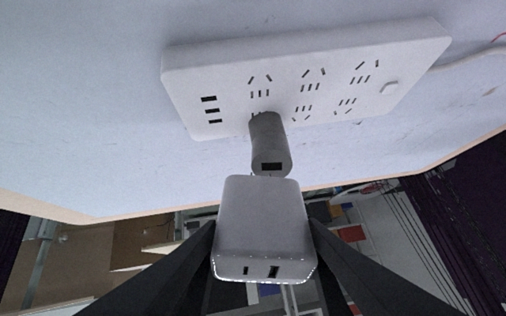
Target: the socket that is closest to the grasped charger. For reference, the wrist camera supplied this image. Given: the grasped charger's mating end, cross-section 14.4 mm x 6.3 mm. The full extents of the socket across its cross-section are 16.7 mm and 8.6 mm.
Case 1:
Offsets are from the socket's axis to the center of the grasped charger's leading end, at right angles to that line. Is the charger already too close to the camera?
Yes

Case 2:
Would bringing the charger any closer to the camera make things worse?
Yes

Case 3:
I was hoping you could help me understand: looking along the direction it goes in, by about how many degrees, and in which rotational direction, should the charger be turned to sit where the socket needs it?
9° counterclockwise

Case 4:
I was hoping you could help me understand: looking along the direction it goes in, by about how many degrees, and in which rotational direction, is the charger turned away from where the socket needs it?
9° clockwise

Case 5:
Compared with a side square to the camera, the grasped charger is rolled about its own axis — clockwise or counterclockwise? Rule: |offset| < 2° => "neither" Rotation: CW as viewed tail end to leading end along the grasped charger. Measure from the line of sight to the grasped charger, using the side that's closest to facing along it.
clockwise

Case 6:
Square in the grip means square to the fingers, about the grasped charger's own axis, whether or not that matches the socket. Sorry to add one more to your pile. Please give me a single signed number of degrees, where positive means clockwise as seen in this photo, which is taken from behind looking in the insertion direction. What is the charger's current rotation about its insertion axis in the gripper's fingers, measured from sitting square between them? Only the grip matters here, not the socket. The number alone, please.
8

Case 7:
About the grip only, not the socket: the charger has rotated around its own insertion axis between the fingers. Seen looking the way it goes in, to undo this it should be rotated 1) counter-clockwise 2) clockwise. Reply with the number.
1
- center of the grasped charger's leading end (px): (260, 174)
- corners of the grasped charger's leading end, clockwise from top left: (250, 170), (270, 172), (269, 177), (250, 176)
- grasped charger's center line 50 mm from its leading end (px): (261, 238)
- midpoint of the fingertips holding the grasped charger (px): (261, 228)
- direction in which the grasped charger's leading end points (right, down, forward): [0.01, -0.61, 0.79]
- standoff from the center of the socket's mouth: 14.7 mm
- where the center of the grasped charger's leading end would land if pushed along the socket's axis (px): (260, 161)
